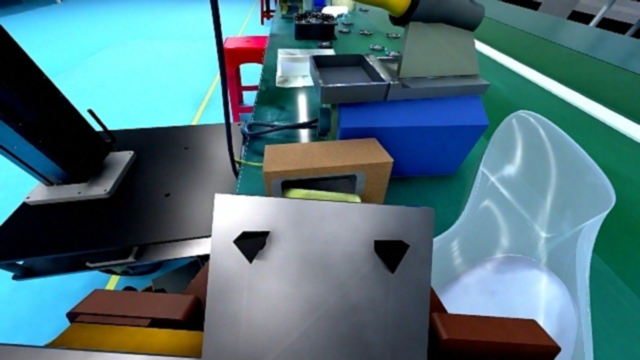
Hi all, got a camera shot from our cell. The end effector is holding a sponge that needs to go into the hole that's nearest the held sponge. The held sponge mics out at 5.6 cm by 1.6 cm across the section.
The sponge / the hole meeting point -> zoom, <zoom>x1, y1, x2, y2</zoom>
<zoom>260, 140, 410, 290</zoom>
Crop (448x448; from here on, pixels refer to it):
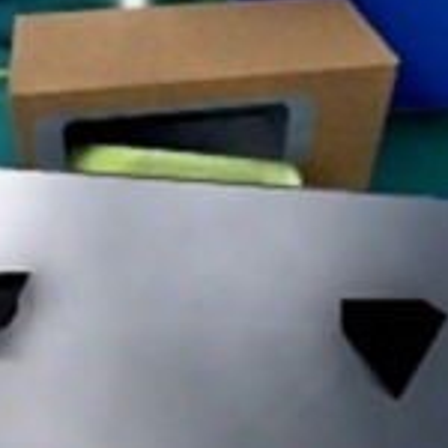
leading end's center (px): (184, 173)
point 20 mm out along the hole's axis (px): (191, 193)
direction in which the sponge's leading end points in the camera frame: [0.07, -0.58, 0.81]
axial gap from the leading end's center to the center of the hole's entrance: 10.2 mm
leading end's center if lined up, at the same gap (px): (184, 166)
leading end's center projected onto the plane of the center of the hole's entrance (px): (177, 148)

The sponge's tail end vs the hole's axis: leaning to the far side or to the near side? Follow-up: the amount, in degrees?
3.1° to the near side

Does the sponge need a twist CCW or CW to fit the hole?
It needs a 3.2° twist CCW.

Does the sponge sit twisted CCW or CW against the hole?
It sits twisted 3.2° CW.

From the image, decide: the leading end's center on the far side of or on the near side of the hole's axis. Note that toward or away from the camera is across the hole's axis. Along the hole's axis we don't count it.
far side

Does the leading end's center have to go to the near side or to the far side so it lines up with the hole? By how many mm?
2.3 mm to the near side
